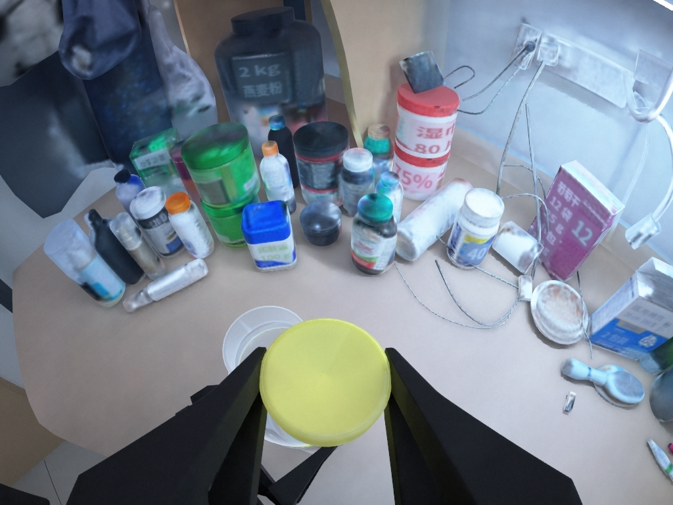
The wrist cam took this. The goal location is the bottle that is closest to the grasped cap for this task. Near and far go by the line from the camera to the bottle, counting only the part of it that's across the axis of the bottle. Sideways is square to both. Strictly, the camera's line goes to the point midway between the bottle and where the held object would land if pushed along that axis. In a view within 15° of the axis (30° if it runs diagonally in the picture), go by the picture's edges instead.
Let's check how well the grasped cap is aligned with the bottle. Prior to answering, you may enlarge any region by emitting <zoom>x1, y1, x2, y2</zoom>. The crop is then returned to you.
<zoom>150, 155, 500, 505</zoom>
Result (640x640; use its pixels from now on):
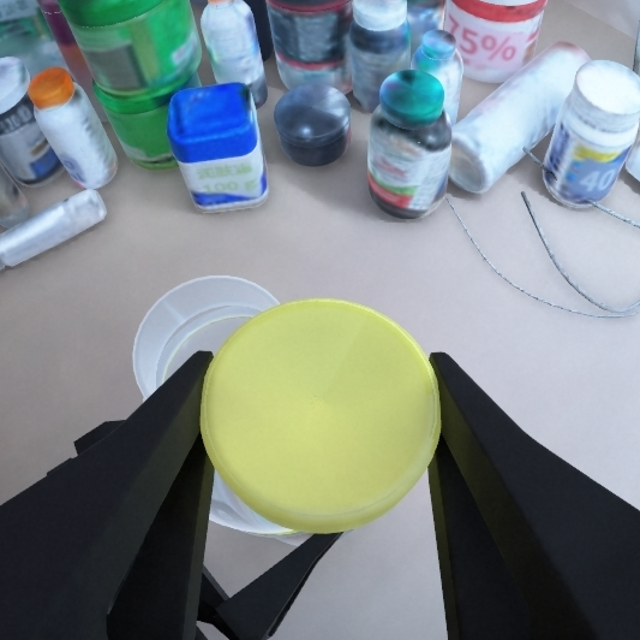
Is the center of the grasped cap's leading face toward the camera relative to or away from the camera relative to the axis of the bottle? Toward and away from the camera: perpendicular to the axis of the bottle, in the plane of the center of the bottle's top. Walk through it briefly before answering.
Lower end at (320, 429), bottle at (210, 348)
Gap along the axis ≈ 4.2 mm
Pushed straight on, it lands at (322, 433)
Its miss has a component of 130.8 px toward the camera
Scale that way ≈ 4.49 px/mm
Offset = 130.8 / 4.49 = 29.1 mm
Answer: toward
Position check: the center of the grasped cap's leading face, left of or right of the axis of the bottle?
right
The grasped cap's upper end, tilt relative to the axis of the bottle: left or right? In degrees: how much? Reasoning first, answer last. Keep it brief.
Lower end at (320, 429)
10 mm back along its center line: (320, 415)
If it were straight, that would be at (315, 417)
The difference has a component of 5.0 px right
At about 5.57 px/mm, that's 5.0 / 5.57 = 0.9 mm
Its upper end leans asin(0.9 / 10) = 5° that way, so its lower end points left
Answer: 5 degrees right
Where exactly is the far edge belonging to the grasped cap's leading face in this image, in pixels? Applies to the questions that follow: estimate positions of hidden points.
(267, 346)
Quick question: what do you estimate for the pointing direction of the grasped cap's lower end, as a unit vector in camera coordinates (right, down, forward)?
[-0.03, 0.64, 0.77]
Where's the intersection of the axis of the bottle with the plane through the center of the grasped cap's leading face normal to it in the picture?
(205, 341)
